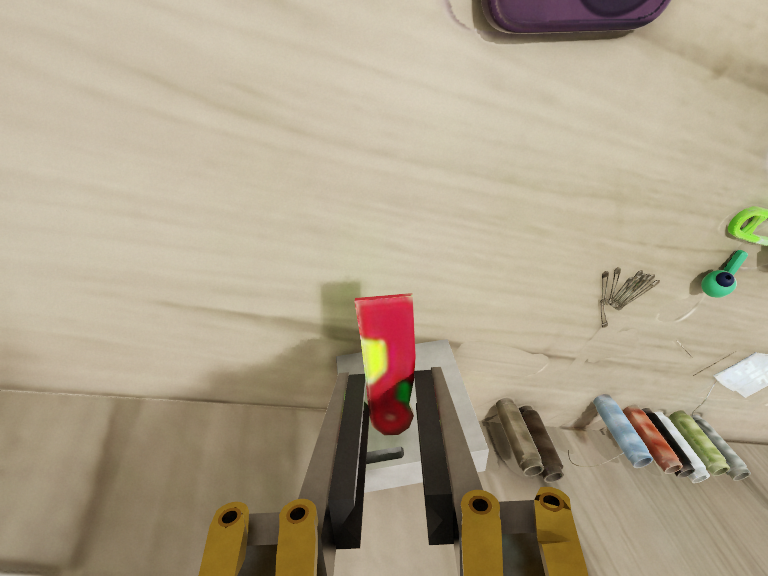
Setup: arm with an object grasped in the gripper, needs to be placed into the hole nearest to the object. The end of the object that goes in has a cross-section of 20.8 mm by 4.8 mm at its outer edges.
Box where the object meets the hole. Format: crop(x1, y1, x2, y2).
crop(310, 330, 520, 540)
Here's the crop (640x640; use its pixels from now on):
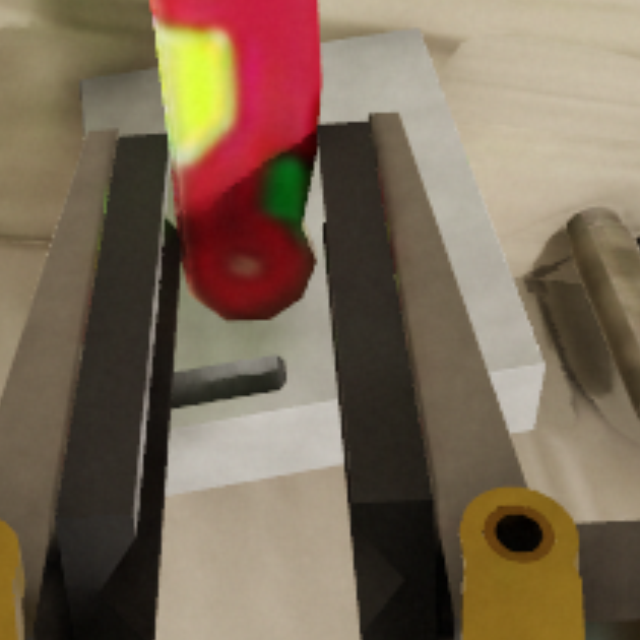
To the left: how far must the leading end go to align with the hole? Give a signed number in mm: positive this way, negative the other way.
6.2
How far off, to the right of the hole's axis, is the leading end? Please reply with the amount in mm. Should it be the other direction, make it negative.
6.2
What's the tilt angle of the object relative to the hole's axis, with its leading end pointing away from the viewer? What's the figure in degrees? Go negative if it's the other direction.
-15
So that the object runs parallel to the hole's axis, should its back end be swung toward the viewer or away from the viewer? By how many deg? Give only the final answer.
toward, 15°
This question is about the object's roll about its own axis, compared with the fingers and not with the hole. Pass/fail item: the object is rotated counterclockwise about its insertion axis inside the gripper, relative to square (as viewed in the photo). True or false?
True
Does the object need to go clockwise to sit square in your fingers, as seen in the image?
Yes
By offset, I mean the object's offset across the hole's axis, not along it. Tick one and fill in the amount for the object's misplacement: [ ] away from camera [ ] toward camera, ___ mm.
Toward camera, 3.3 mm
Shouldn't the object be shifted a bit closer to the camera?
No
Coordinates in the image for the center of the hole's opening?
x=221, y=382
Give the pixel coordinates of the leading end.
x=253, y=315
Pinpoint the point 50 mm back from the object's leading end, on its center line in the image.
x=232, y=38
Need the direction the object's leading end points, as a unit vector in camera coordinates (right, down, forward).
[0.07, 0.91, 0.41]
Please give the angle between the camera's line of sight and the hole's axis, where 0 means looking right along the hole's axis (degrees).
29°
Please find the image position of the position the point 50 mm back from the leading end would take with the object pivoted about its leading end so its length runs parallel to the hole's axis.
x=235, y=100
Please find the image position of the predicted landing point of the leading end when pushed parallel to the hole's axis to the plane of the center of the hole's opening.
x=259, y=396
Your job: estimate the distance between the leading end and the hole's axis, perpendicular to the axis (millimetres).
7.0 mm
